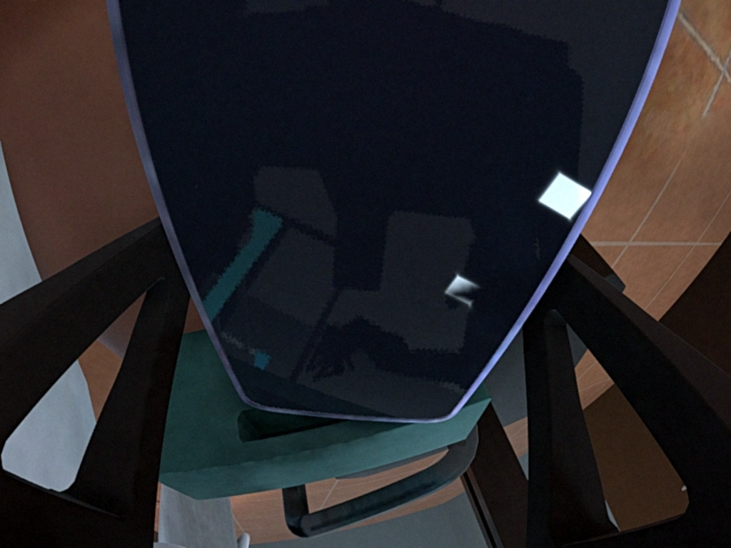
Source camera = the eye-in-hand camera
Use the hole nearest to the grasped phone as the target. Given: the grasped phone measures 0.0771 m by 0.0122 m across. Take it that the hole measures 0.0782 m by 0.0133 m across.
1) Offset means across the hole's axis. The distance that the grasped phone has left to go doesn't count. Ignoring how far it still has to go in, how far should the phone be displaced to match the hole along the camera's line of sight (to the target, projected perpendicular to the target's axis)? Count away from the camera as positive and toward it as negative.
+1.7 mm
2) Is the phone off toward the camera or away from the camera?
toward the camera
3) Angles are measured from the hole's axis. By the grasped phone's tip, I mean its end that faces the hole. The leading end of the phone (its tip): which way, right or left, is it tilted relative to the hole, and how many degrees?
Left, 5°
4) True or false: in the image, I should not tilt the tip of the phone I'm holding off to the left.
True
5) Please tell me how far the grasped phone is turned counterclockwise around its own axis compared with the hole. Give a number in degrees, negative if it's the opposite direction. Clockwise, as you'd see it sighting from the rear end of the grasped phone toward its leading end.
-18
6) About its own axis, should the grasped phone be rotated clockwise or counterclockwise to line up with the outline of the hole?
counterclockwise
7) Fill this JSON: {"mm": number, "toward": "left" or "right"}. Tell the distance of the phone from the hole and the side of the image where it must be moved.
{"mm": 4.5, "toward": "left"}
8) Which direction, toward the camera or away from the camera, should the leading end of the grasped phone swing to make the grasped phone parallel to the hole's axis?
toward
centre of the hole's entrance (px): [336, 406]
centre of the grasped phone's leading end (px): [348, 405]
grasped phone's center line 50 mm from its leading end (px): [355, 334]
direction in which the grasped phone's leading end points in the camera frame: [-0.08, 0.66, 0.74]
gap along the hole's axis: 0.31 cm
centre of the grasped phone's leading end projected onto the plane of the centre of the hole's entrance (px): [348, 408]
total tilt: 6°
